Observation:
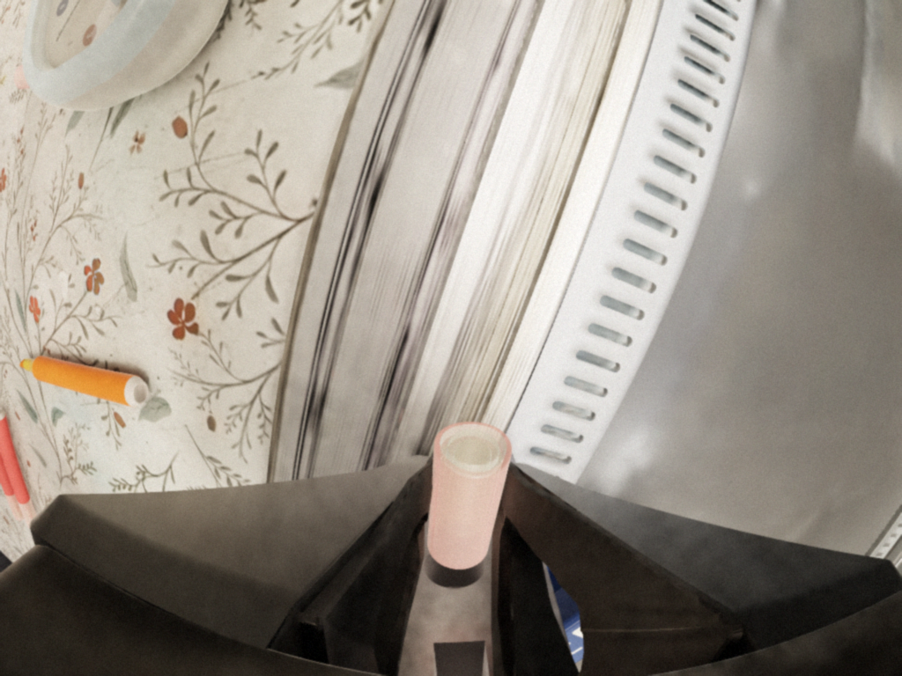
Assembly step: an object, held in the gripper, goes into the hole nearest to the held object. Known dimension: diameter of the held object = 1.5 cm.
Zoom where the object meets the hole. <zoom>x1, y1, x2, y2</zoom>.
<zoom>290, 340, 600, 650</zoom>
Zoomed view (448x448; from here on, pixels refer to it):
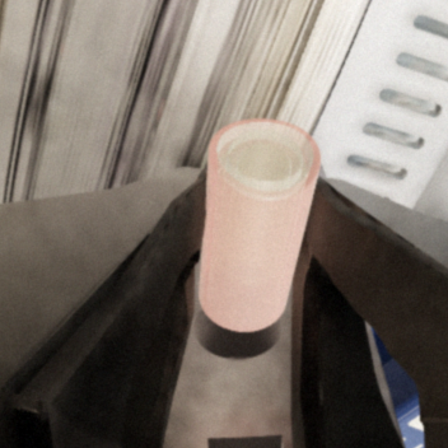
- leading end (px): (242, 294)
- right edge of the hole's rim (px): (282, 324)
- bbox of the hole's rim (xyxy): [193, 295, 282, 359]
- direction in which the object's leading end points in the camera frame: [-0.07, 0.86, 0.50]
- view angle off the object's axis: 32°
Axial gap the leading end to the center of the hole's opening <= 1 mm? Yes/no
no
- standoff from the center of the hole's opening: 15.8 mm
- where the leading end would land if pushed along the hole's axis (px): (243, 350)
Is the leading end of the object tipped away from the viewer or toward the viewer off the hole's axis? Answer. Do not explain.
away
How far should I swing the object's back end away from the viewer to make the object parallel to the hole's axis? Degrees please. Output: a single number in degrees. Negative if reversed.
+13
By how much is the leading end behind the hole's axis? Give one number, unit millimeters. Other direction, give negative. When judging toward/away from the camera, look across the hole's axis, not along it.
-6.5
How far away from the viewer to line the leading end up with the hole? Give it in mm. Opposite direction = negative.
+6.5
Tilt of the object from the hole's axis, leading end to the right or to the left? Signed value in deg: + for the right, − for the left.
-5
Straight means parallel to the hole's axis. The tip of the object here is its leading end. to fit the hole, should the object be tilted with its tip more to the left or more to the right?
right
